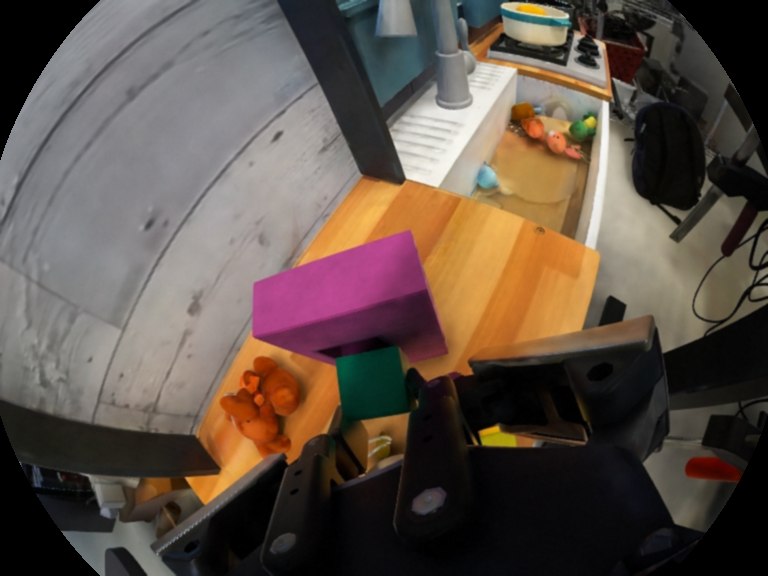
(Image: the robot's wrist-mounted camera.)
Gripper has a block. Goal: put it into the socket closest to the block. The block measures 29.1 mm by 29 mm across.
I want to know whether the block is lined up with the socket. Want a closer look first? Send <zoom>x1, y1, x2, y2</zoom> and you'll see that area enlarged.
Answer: <zoom>220, 270, 430, 480</zoom>
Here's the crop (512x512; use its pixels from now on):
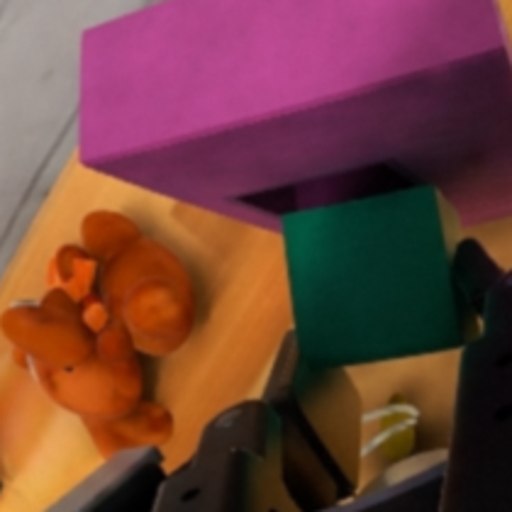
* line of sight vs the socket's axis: 76°
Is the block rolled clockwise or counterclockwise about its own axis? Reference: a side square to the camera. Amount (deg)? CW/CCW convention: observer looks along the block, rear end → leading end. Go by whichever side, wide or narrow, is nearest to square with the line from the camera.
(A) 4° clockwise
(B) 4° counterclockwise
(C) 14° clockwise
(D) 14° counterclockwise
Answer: D
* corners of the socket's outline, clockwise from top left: [233, 198], [384, 162], [426, 193], [298, 222]
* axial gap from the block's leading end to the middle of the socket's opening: 0.005 m
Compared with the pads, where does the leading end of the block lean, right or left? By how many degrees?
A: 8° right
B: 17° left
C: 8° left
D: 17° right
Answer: D
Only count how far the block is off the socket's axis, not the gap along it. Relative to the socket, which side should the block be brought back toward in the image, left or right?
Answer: Left
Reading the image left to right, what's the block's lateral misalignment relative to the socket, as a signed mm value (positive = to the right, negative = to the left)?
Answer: +7 mm
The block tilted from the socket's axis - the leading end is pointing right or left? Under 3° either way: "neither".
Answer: neither
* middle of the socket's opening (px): [336, 196]
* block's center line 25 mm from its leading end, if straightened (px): [397, 337]
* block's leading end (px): [375, 213]
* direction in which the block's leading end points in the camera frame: [-0.16, -0.88, 0.44]
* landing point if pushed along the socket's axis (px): [371, 190]
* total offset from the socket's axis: 0.007 m
